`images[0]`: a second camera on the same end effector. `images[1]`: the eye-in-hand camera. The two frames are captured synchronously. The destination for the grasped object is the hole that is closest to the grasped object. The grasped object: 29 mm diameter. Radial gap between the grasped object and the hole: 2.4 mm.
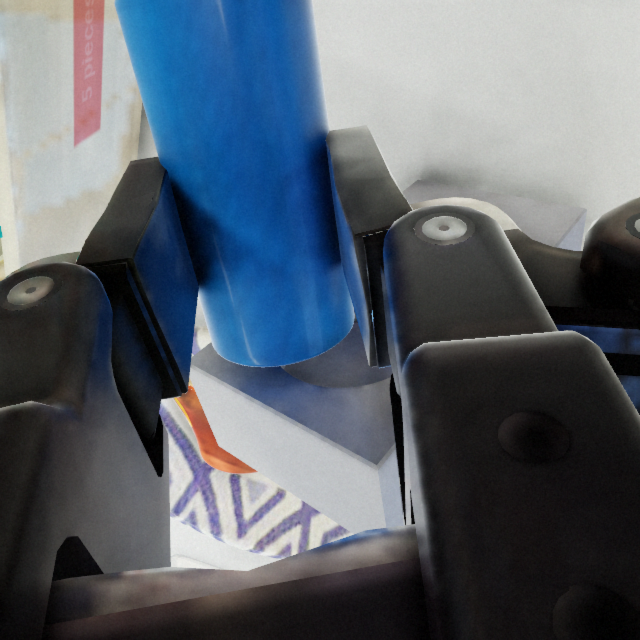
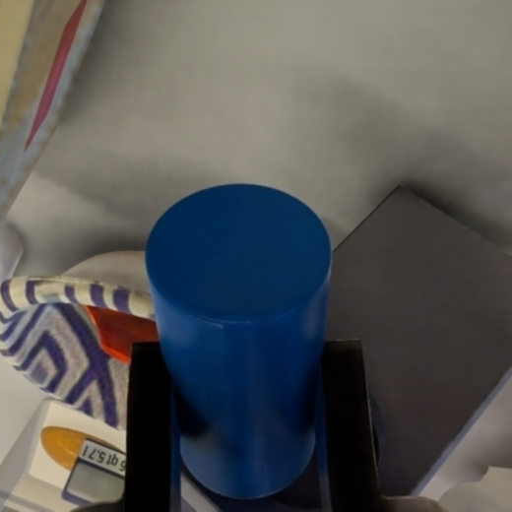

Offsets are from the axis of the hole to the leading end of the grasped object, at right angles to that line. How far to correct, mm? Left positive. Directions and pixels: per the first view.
-13.3 mm
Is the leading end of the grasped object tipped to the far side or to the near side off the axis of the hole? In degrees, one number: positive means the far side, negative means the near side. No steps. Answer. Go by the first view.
-9
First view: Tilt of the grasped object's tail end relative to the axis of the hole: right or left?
right
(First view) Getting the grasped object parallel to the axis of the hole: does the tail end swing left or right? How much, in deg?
2° left
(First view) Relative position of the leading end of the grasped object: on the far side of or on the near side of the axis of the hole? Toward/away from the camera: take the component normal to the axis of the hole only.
near side
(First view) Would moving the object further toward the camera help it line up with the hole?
No
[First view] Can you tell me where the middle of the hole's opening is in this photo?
[349, 330]
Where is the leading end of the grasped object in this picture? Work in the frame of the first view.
[283, 327]
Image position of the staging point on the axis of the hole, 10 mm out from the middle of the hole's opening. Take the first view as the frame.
[343, 291]
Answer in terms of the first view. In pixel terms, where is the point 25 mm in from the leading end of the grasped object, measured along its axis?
[258, 208]
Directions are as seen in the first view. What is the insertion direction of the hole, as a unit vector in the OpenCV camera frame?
[0.16, 0.78, 0.61]
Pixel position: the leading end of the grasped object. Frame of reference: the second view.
[246, 433]
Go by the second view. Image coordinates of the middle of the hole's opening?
[307, 429]
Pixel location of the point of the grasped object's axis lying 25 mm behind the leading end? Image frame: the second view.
[243, 369]
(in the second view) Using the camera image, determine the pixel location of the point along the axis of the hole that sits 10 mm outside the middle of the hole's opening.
[308, 413]
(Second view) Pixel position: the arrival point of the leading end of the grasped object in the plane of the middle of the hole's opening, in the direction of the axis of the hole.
[247, 442]
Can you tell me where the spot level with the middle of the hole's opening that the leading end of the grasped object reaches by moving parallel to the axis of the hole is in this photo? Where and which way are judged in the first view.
[289, 348]
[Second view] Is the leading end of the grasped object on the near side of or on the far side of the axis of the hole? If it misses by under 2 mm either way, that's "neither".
near side
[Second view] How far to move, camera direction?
3.0 mm away from the camera.
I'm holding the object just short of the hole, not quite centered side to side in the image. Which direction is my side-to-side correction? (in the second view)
Rightward.
